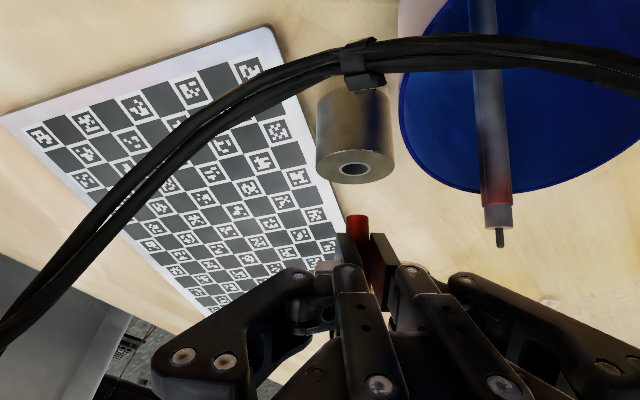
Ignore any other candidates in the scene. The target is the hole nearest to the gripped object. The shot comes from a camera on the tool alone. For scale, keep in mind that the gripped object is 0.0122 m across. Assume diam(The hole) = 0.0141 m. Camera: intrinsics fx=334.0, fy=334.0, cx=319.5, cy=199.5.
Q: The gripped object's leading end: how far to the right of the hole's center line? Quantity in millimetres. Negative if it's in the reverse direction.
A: 0.5

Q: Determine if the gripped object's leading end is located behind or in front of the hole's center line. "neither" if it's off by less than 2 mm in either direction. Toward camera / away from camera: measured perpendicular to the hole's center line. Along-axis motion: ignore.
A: behind

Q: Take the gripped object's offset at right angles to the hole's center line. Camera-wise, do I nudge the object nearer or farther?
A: nearer
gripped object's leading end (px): (356, 217)
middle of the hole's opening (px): (354, 169)
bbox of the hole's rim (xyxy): [341, 163, 367, 174]
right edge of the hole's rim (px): (367, 168)
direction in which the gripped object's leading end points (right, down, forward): [0.01, -0.94, 0.33]
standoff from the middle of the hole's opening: 25.7 mm
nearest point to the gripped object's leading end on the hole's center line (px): (355, 214)
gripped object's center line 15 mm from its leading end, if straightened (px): (357, 245)
